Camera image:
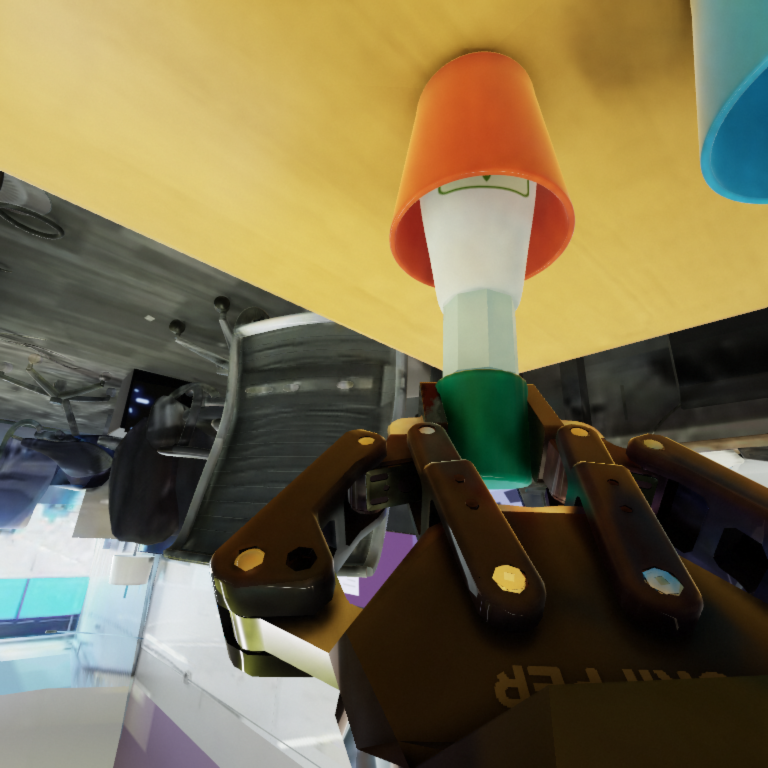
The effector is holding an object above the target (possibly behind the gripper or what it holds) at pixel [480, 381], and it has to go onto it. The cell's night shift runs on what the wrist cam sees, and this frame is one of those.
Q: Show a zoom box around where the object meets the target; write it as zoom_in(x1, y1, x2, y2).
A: zoom_in(370, 340, 570, 540)
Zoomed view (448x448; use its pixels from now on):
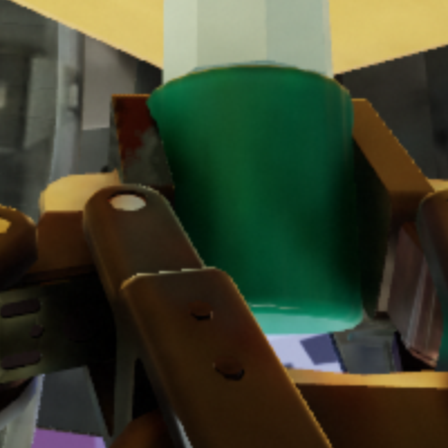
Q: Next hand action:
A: It's lined up and straight, so guide it straight on.
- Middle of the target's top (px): (248, 92)
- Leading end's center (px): (246, 98)
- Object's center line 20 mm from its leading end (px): (249, 212)
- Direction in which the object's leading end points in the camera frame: [0.05, -0.94, 0.34]
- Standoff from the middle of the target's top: 1 mm
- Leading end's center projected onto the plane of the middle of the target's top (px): (246, 94)
